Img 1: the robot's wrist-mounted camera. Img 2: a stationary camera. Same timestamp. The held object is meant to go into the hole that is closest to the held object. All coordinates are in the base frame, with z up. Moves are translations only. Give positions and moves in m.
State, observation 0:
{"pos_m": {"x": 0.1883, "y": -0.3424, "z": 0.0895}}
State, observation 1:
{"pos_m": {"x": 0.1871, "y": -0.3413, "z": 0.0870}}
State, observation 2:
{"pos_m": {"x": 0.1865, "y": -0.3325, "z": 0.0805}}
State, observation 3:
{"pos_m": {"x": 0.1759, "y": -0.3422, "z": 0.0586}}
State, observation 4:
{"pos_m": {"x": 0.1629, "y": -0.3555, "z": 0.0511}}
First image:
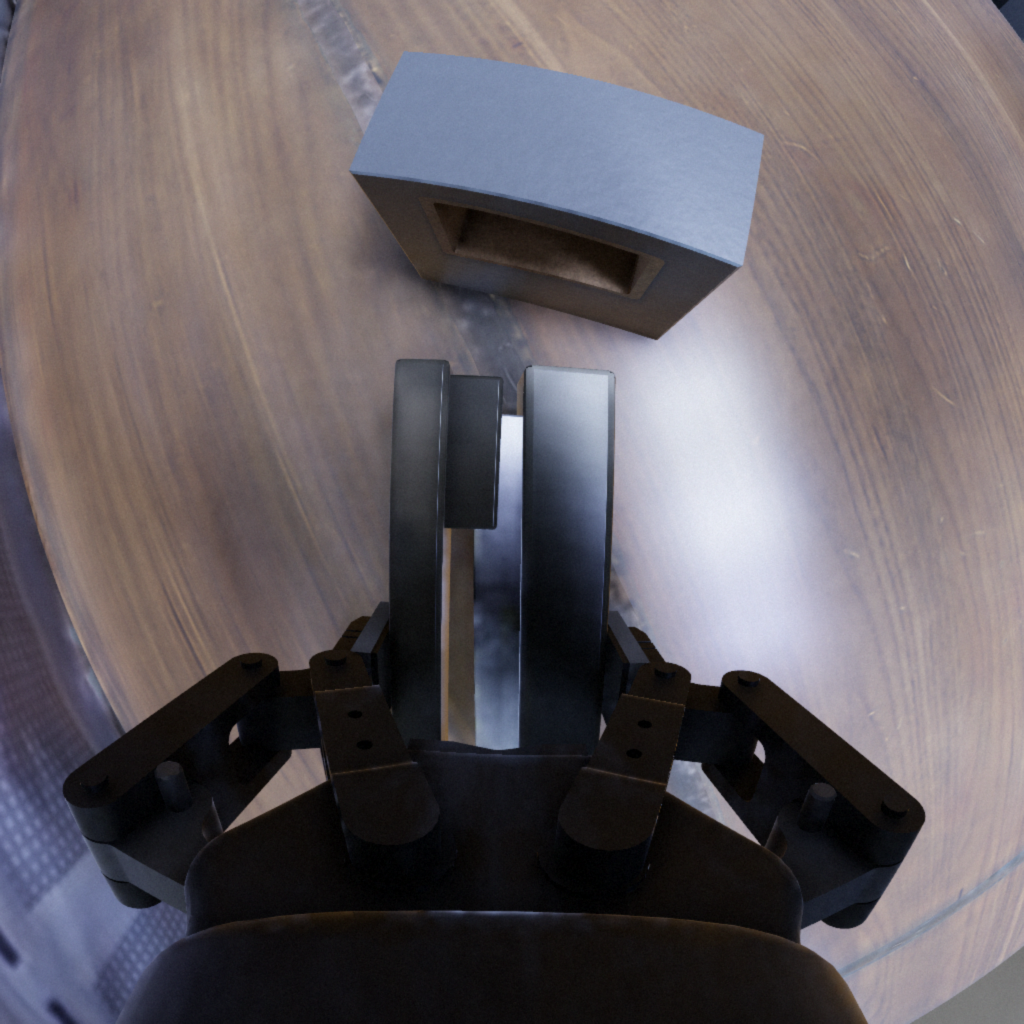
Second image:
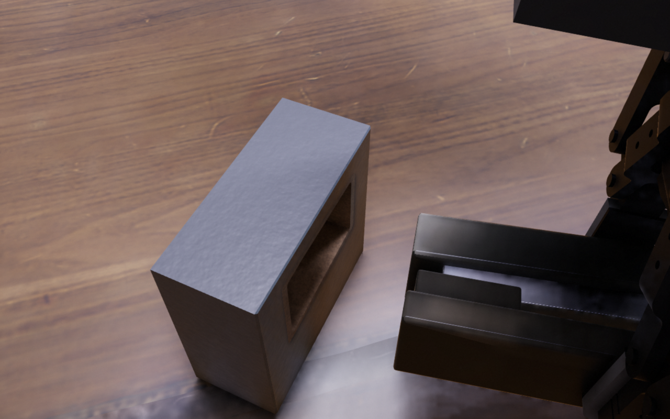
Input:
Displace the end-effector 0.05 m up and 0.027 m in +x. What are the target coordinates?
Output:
{"x": 0.1899, "y": -0.3555, "z": 0.1011}

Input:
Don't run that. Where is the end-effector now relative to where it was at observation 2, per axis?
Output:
{"x": -0.0236, "y": -0.0230, "z": -0.0294}
